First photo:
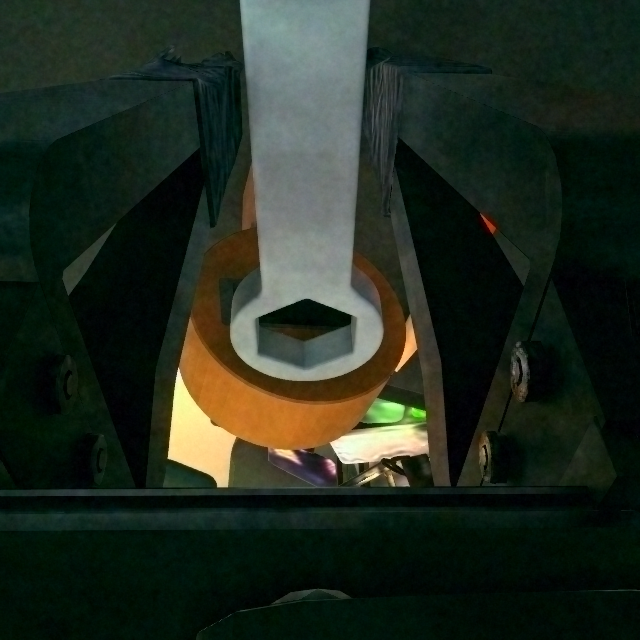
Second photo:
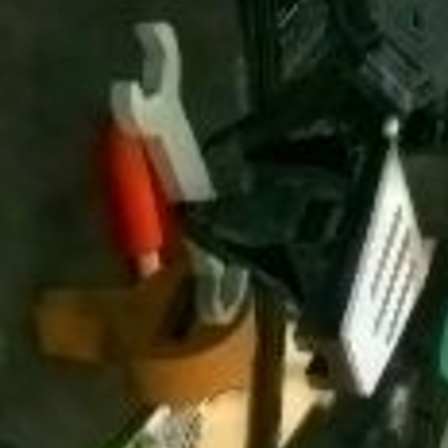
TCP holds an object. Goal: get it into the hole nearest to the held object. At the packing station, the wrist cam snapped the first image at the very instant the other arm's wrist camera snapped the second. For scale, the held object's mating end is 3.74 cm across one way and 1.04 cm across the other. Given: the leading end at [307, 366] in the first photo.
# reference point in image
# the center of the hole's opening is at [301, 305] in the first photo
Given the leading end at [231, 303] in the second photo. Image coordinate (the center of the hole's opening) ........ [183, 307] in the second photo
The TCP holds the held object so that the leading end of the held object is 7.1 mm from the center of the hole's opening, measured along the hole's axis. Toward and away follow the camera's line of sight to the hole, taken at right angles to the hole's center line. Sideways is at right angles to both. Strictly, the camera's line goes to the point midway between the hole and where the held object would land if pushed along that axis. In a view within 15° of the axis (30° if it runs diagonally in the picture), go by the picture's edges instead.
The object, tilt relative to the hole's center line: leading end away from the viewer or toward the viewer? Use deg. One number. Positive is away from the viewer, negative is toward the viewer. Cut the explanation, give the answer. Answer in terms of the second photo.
+13
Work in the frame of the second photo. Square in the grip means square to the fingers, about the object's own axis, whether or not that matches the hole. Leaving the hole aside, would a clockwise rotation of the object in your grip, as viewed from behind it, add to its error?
No
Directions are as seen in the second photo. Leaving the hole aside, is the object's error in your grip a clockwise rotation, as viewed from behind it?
No
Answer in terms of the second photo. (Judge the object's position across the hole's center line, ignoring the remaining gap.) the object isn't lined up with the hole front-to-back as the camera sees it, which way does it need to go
back, away from the camera
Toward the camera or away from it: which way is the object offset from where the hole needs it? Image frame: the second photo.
Toward
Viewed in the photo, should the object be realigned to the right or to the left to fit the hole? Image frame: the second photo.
Left
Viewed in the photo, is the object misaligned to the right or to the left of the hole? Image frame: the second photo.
Right
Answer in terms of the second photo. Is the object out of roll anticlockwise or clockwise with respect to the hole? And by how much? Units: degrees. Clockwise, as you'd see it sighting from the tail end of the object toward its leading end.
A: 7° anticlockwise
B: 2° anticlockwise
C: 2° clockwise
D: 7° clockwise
D
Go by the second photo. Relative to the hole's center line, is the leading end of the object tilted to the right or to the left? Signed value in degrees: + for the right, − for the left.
+10
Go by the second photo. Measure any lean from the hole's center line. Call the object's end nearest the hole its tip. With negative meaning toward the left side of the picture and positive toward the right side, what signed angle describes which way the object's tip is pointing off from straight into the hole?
+10°
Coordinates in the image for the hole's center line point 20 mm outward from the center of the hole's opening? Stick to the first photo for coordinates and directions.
[319, 262]
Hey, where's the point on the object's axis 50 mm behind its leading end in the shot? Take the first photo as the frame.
[305, 229]
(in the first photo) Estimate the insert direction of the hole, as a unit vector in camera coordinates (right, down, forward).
[-0.28, 0.60, 0.75]
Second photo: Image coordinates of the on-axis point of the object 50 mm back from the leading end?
[206, 236]
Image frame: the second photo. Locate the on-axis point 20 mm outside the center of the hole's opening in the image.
[179, 273]
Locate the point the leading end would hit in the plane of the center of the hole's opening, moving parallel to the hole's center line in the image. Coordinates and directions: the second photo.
[232, 315]
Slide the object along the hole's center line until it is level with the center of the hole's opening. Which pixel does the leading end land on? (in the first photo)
[301, 380]
